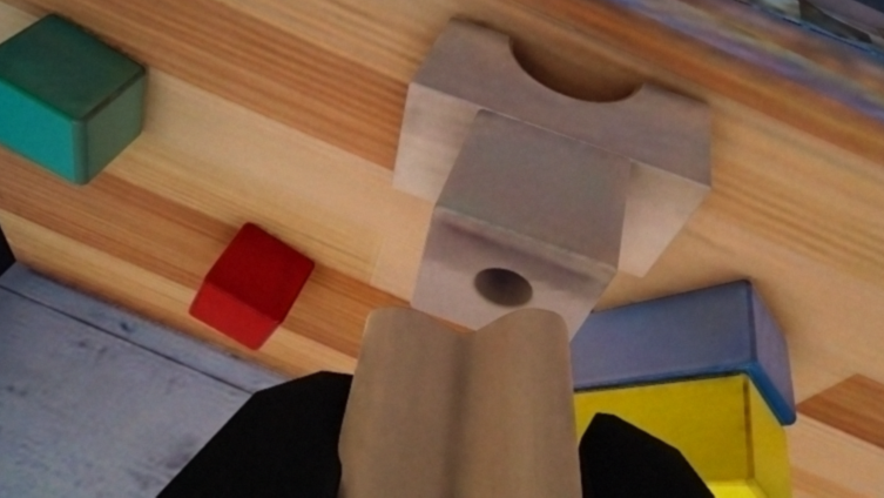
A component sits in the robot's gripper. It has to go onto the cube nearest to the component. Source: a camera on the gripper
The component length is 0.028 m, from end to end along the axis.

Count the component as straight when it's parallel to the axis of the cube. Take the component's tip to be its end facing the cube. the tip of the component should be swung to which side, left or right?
right

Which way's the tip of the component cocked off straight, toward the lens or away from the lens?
Away

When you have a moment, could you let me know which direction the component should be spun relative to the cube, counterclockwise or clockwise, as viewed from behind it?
Clockwise

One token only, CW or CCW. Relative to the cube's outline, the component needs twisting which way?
CW

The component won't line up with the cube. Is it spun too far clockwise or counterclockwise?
It's spun 17° too far counterclockwise.

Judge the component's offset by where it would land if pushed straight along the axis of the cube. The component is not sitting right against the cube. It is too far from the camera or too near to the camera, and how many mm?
Too near to the camera, by 13.9 mm.
